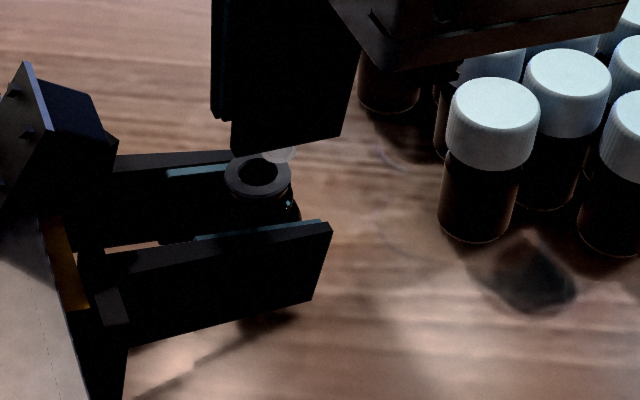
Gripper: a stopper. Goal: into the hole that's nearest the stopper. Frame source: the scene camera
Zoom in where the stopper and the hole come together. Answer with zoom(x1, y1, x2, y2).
zoom(220, 100, 360, 240)
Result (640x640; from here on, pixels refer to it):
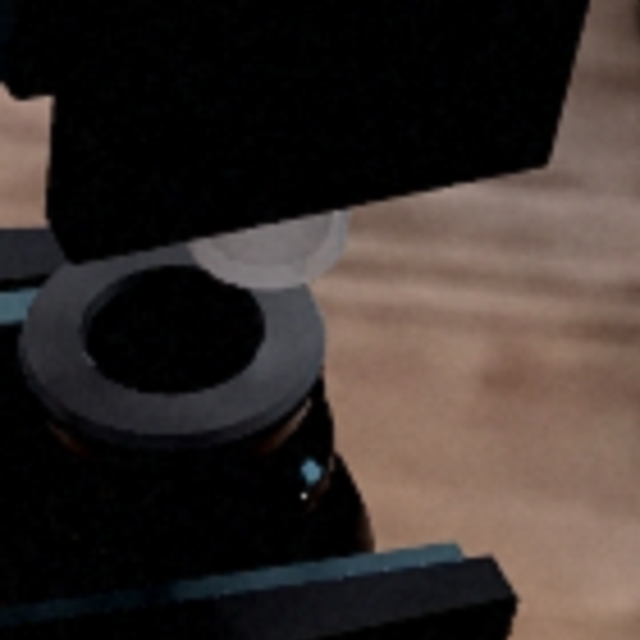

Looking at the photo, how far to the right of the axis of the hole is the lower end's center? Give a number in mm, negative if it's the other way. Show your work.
Lower end at (266, 233), hole at (172, 329)
Gap along the axis ≈ 6.0 mm
Pushed straight in, it lands at (268, 303)
Its miss has a component of 96.4 px to the right
Scale that way ≈ 16.05 px/mm
Offset = 96.4 / 16.05 = 6.0 mm
=> +6.0

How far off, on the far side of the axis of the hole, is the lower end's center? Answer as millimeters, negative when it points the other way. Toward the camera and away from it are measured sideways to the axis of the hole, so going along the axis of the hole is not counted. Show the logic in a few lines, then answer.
Lower end at (266, 233), hole at (172, 329)
Gap along the axis ≈ 6.0 mm
Pushed straight in, it lands at (268, 303)
Its miss has a component of 22.0 px further from the camera
Scale that way ≈ 11.12 px/mm
Offset = 22.0 / 11.12 = 2.0 mm
=> +2.0

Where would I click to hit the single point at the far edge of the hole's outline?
(170, 268)

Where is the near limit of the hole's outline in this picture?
(174, 392)

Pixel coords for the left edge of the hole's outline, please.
(83, 332)

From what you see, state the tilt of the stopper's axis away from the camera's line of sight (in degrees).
45

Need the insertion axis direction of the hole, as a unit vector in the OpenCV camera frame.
[-0.01, 0.69, 0.72]

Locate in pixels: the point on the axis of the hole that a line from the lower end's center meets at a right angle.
(168, 258)
